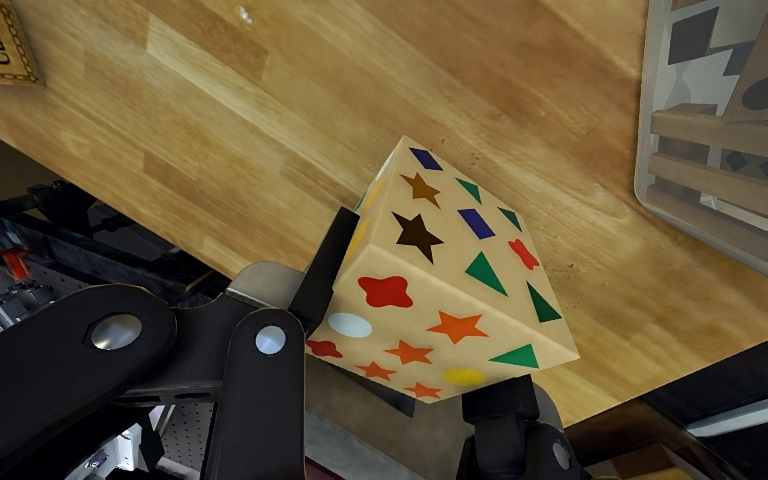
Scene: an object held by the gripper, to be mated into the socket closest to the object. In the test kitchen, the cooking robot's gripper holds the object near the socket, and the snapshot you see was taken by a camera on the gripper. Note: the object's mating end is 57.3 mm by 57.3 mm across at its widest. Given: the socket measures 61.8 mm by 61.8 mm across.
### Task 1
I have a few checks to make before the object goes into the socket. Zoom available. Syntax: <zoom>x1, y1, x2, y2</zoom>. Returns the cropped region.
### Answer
<zoom>180, 40, 620, 480</zoom>
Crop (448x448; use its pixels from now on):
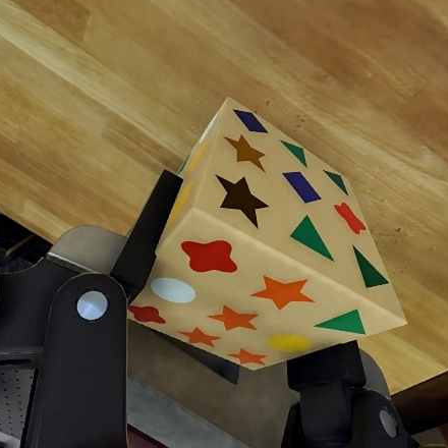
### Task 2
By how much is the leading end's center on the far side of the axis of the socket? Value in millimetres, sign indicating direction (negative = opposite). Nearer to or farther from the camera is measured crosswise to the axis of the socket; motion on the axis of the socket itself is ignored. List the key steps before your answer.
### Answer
Leading end at (201, 273), socket at (194, 288)
Gap along the axis ≈ 19.0 mm
Pushed straight in, it lands at (177, 296)
Its miss has a component of 17.9 px nearer to the camera
Scale that way ≈ 1.54 px/mm
Offset = 17.9 / 1.54 = 11.6 mm
=> -11.6
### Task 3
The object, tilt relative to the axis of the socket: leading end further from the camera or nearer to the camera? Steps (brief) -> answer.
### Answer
If it were straight, the object would be seen about 51° from end-on
It's seen about 39° from end-on
Its rear end leans 51 - 39 = 12° nearer to the camera, so its leading end points further from the camera
=> further
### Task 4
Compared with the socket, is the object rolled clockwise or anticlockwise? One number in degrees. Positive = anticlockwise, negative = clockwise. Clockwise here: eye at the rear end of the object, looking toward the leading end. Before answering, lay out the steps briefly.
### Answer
Across its leading end, its midline runs from (139, 243) to (255, 299)
Matched to the socket, that would run from (144, 235) to (254, 309)
So it's rolled about 9° anticlockwise
=> +9
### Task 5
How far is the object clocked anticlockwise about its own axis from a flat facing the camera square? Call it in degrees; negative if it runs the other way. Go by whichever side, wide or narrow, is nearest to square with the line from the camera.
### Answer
+31
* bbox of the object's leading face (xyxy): [107, 197, 257, 371]
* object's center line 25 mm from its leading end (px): (235, 244)
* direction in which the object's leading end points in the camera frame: [-0.50, 0.59, 0.63]
